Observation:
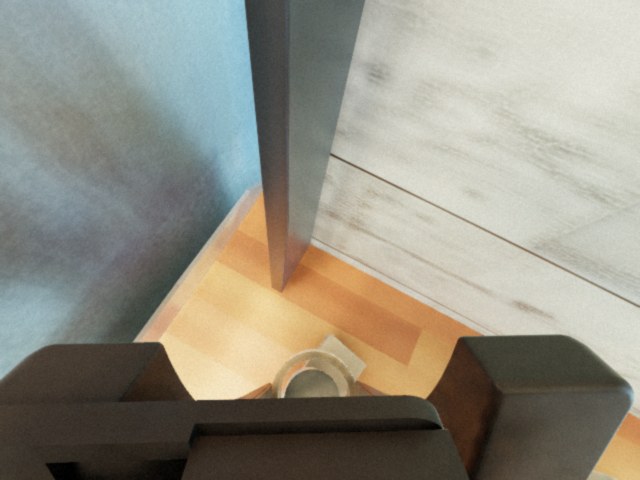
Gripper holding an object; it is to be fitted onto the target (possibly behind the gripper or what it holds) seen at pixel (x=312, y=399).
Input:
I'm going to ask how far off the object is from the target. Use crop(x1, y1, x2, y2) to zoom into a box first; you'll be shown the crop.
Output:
crop(260, 310, 420, 470)
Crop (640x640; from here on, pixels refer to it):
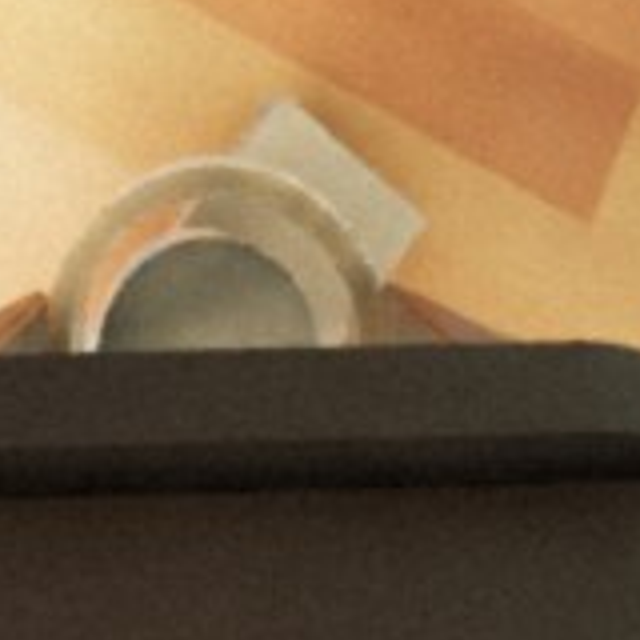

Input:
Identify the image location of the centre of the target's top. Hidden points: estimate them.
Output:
(209, 359)

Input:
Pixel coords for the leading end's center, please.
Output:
(215, 324)

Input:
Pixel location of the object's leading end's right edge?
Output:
(375, 324)

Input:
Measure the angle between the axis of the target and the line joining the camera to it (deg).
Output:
8°

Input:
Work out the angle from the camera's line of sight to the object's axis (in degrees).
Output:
11°

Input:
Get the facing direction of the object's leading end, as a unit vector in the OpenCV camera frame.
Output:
[-0.02, 0.26, 0.96]

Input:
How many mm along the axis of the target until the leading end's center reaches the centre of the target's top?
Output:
Hard to tell from nearly end-on: about 0 to 12 mm. A look from the side would settle it.

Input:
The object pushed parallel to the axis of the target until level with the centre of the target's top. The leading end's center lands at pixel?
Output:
(213, 321)

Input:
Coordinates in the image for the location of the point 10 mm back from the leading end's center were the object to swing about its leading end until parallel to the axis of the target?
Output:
(222, 334)

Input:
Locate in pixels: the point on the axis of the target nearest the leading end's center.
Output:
(210, 363)

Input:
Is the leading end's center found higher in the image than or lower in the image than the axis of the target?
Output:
higher

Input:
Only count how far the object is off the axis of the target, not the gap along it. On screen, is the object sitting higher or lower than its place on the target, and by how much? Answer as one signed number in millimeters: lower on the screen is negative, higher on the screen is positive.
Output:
+4 mm

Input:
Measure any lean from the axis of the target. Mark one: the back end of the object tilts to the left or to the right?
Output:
left

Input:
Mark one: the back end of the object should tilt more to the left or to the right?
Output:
right
